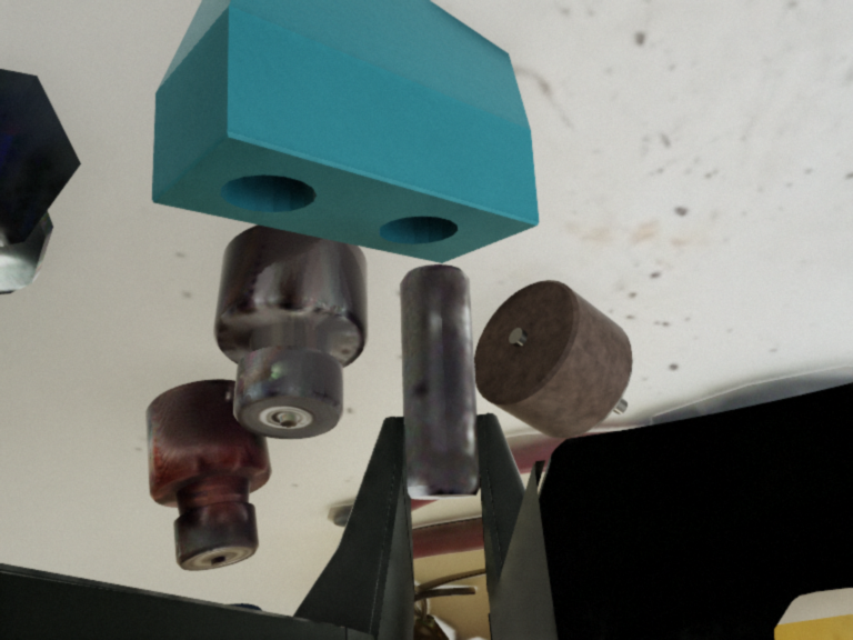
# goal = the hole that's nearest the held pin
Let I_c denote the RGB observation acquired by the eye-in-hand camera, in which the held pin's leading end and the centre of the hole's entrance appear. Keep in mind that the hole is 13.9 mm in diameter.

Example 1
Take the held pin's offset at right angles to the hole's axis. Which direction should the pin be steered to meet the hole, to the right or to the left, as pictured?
It should be steered to the left.

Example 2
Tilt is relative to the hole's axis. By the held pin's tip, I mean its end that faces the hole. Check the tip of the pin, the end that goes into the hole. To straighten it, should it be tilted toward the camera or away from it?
Toward the camera

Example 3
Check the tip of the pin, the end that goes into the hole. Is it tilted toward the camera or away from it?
Away from it

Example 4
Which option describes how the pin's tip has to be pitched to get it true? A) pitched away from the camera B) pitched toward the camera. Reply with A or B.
B
